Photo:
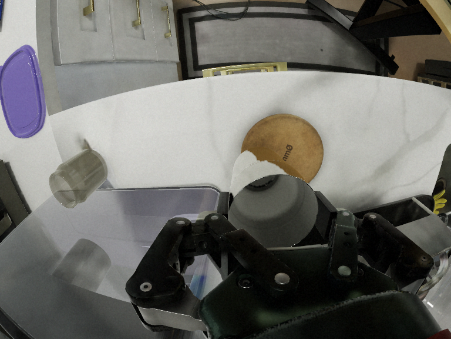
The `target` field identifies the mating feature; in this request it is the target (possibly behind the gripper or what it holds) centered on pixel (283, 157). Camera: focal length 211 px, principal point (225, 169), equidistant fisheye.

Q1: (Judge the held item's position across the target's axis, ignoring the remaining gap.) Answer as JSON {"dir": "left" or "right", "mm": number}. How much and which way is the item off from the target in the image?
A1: {"dir": "left", "mm": 31.8}
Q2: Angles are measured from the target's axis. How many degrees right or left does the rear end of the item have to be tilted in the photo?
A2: 7° left.
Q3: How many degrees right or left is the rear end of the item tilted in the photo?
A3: 7° right.
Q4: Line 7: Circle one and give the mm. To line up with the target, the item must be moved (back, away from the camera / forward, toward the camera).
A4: Forward, toward the camera, 2.7 mm
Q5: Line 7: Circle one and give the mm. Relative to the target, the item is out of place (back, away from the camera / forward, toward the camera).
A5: Back, away from the camera, 2.7 mm
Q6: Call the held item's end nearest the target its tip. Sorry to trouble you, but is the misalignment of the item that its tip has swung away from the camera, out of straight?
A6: Yes
